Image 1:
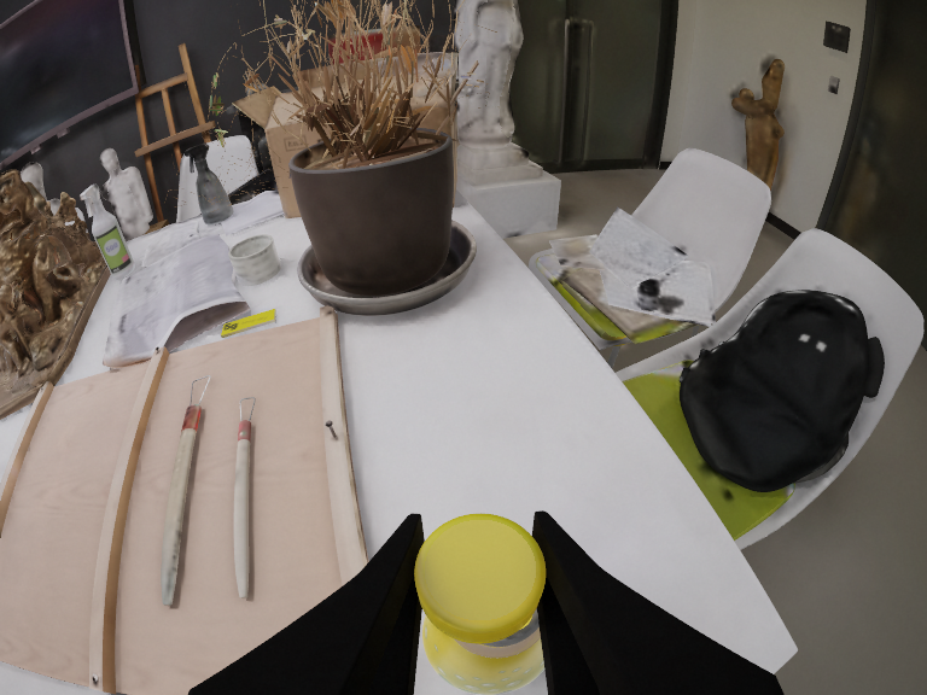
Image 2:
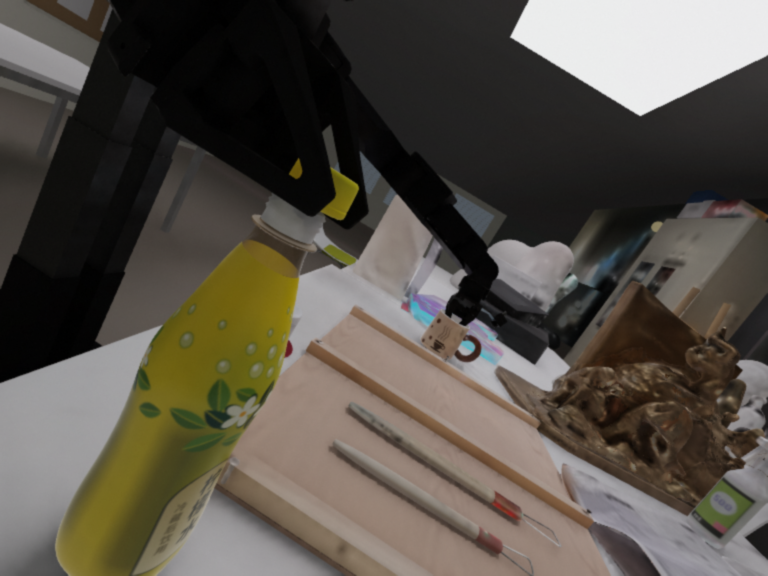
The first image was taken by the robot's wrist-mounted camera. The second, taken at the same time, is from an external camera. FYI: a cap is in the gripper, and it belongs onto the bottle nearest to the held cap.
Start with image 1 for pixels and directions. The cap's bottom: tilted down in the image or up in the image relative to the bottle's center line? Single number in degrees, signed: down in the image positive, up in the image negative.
1

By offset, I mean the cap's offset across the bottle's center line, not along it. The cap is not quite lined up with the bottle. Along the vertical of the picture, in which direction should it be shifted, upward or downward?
Downward

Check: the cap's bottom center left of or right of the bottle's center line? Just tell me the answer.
Left

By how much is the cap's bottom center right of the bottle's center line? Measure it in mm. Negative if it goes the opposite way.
-5.5

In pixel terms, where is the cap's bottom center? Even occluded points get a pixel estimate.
[479, 587]

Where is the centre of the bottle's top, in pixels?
[500, 596]

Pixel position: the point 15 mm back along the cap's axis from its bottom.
[480, 571]

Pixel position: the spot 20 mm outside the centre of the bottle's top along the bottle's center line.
[505, 578]

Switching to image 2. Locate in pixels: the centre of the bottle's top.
[301, 203]

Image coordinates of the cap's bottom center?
[313, 203]

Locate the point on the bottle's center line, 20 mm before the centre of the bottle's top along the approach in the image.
[321, 163]

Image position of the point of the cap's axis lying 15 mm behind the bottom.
[329, 174]

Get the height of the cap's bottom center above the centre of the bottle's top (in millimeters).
2.4 mm

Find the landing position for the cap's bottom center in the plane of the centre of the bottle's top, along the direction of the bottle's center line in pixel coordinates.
[311, 207]

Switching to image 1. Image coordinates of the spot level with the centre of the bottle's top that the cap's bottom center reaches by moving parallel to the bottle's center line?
[479, 589]
